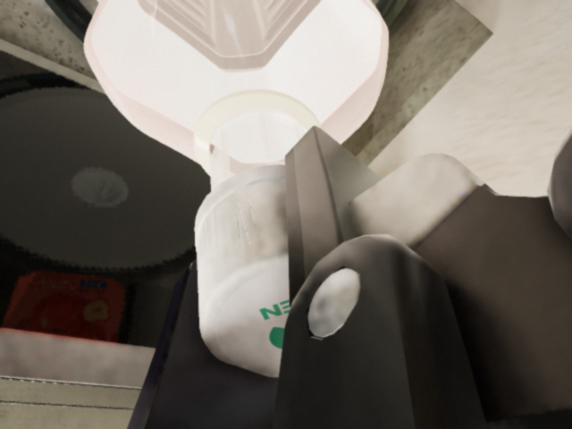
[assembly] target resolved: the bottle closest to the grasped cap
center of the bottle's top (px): (271, 205)
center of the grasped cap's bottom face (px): (275, 231)
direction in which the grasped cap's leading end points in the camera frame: [-0.16, -0.60, 0.78]
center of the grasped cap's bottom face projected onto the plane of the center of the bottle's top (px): (270, 200)
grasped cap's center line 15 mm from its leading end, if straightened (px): (286, 296)
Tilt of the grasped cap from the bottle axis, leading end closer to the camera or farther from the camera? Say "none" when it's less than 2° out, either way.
farther
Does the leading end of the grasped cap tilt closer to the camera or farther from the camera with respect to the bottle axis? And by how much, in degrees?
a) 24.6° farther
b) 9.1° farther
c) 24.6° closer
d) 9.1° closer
b
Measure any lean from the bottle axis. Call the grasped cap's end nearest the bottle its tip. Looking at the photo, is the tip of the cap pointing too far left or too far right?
It's pointing too far left.
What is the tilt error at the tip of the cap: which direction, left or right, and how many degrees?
Left, 1.7°
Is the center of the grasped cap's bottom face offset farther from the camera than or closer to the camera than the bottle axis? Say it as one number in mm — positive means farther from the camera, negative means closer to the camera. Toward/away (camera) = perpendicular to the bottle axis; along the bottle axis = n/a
-1.7
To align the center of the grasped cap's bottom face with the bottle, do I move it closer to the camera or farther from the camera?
farther
